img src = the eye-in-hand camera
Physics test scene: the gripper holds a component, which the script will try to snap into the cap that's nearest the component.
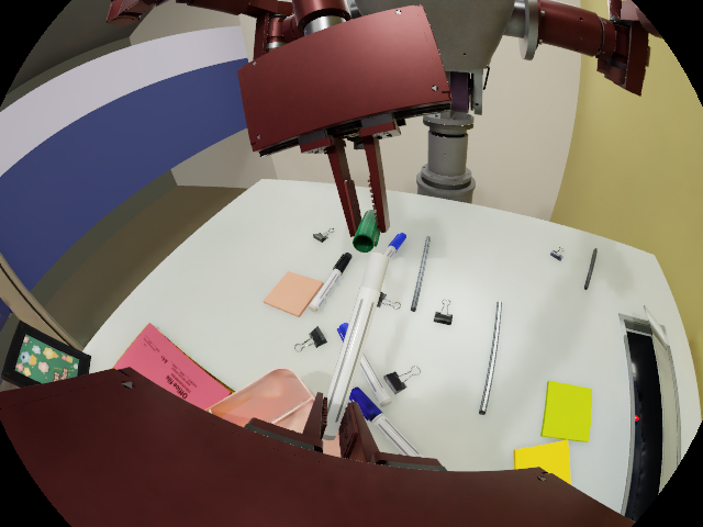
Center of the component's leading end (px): [379, 256]
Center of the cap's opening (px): [363, 243]
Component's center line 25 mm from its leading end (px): [369, 291]
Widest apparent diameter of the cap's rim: 20 px
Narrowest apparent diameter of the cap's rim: 16 px
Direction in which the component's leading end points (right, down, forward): [0.29, -0.92, 0.28]
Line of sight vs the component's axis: 71°
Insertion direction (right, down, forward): [0.21, -0.60, 0.77]
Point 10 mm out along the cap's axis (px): [360, 251]
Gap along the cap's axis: 0.017 m
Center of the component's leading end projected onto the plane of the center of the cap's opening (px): [382, 242]
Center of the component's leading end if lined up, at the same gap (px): [358, 257]

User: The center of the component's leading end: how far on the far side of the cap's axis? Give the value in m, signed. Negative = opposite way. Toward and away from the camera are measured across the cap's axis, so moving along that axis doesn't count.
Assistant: -0.006

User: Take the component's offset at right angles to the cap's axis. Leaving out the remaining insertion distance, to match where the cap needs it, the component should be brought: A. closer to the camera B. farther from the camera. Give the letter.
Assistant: B

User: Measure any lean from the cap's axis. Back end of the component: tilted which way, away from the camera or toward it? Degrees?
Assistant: Away from the camera, 34°

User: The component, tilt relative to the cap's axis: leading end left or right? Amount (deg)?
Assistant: 1° right
